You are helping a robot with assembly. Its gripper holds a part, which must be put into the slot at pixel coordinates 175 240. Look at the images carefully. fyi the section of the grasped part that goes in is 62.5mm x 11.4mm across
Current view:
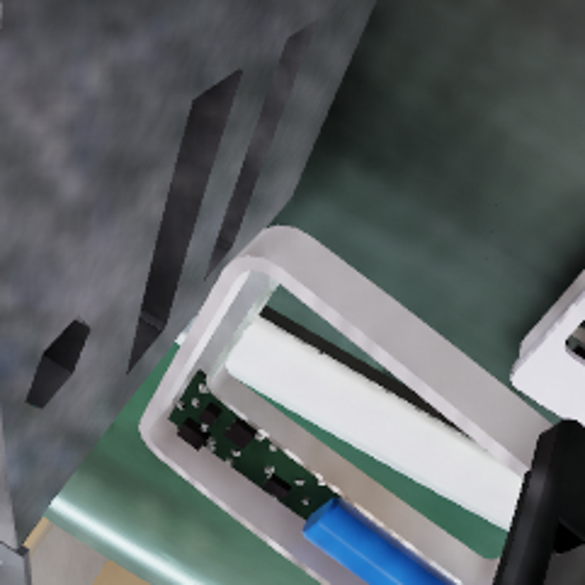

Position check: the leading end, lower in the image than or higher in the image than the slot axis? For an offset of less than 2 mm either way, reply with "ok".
Lower

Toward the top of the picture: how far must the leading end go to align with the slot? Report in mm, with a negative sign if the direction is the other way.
+14.4

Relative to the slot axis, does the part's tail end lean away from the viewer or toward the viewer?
Away

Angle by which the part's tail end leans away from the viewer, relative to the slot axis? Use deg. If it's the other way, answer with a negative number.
+3

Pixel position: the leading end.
(190, 339)

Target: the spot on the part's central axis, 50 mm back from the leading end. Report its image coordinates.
(407, 500)

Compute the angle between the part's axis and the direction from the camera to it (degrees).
84 degrees

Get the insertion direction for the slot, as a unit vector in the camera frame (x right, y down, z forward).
[-0.87, -0.49, 0.04]

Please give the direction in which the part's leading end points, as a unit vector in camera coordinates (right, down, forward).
[-0.80, -0.60, 0.00]

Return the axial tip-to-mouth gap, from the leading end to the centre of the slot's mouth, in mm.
11.9 mm

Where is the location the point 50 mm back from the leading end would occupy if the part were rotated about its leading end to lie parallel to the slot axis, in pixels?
(429, 472)

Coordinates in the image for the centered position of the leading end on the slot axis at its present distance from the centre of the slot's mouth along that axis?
(229, 270)

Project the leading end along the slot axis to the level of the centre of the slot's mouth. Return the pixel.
(136, 307)

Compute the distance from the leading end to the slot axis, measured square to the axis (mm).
14.4 mm
